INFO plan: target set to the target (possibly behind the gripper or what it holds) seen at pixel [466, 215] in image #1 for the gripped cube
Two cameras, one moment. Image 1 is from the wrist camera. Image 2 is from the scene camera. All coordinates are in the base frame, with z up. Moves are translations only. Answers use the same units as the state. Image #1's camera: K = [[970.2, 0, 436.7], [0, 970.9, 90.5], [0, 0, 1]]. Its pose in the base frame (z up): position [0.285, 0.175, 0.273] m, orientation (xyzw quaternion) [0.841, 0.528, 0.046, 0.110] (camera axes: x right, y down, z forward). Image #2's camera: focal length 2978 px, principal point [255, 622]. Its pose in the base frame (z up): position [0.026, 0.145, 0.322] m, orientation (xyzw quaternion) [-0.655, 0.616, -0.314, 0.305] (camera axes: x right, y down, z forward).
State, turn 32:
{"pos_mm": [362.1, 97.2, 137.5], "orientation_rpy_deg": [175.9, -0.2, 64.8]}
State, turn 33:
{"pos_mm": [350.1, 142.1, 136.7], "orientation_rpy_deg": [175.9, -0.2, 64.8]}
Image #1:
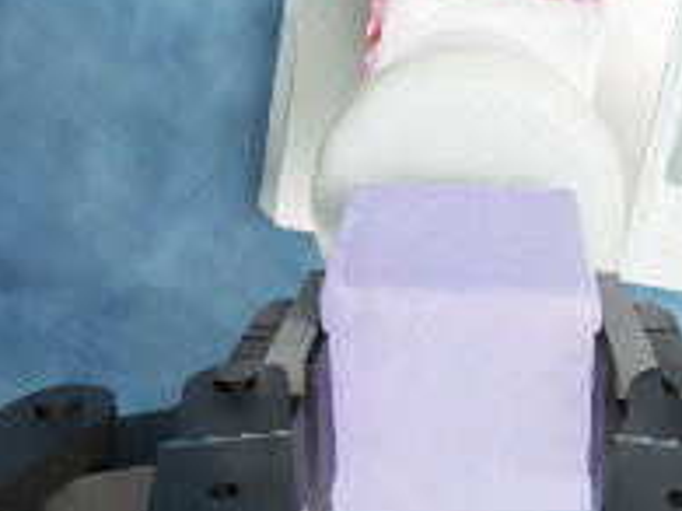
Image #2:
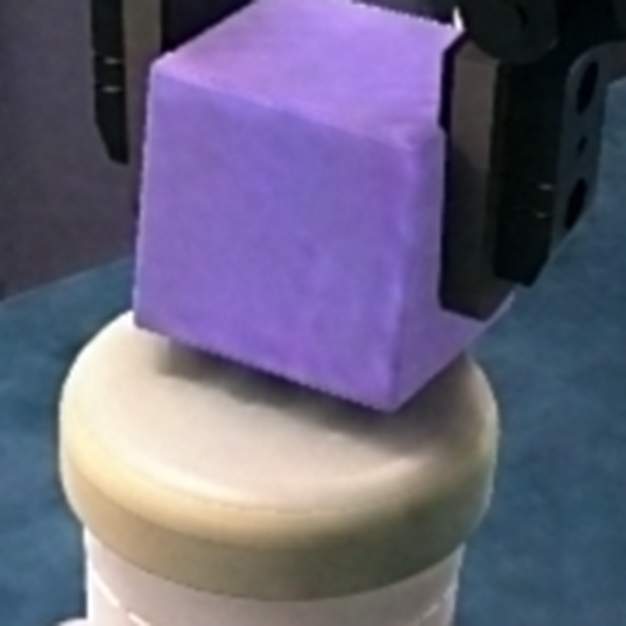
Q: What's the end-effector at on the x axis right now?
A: 350.1
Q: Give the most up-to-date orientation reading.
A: [175.9, -0.2, 64.8]
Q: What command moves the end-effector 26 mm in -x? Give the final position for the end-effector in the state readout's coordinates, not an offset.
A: [324.1, 142.1, 136.7]
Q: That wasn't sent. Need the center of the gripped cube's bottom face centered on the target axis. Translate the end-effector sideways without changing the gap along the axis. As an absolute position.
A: [341.3, 146.7, 136.7]
